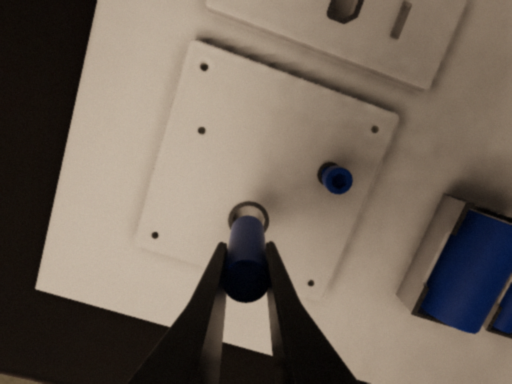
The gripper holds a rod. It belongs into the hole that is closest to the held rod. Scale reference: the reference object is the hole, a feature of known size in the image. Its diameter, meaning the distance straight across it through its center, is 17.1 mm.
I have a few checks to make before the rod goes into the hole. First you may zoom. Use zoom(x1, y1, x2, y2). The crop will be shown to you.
zoom(190, 160, 320, 290)
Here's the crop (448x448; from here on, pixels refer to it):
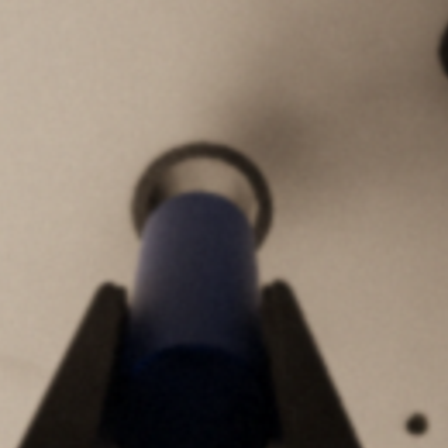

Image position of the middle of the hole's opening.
[202, 210]

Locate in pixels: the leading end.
[198, 244]

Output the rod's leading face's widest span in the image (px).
114 px

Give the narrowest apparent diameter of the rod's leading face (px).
107 px

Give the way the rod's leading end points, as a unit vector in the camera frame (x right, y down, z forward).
[-0.01, -0.23, 0.97]

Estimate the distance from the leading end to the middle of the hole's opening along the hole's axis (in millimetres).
15.6 mm

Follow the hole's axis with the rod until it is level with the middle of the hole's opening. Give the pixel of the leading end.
[198, 210]

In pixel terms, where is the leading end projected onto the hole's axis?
[202, 244]
